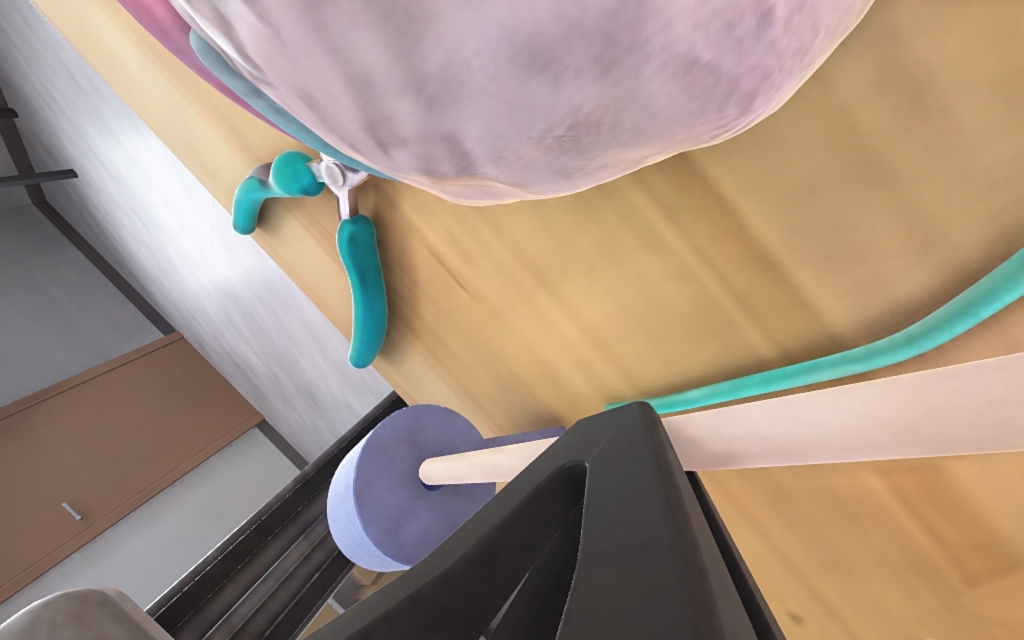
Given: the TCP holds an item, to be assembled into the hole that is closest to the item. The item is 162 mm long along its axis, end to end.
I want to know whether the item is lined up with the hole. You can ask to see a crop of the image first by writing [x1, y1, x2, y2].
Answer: [350, 400, 480, 530]
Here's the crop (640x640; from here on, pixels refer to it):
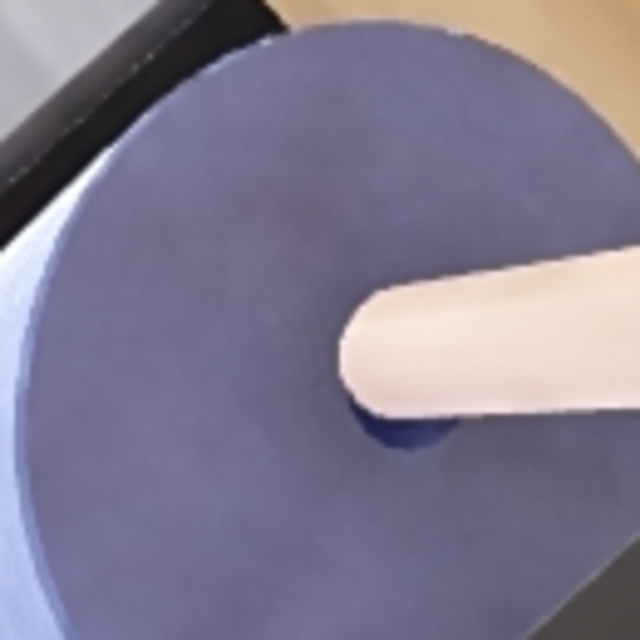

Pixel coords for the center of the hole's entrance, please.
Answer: [409, 375]

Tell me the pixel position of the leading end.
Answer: [376, 353]

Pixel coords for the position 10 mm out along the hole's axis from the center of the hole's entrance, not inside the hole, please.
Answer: [471, 344]

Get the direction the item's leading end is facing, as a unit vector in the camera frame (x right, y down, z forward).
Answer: [-0.60, 0.36, 0.71]

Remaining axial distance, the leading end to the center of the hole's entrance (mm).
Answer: 10 mm

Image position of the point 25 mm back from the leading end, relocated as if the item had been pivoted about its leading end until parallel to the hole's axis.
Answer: [557, 256]

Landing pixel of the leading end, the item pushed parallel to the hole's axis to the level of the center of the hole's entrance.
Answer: [318, 384]

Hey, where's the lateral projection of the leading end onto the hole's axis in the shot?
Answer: [469, 345]

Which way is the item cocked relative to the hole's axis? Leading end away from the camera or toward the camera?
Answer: Away

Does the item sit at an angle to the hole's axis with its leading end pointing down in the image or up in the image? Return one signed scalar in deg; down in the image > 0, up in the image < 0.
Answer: -9

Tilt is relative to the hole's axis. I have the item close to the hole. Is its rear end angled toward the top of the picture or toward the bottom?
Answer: Bottom

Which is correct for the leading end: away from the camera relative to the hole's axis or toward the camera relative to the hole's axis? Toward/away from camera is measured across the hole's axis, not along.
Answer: Toward

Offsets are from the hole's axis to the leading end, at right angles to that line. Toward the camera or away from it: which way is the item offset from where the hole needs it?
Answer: Toward
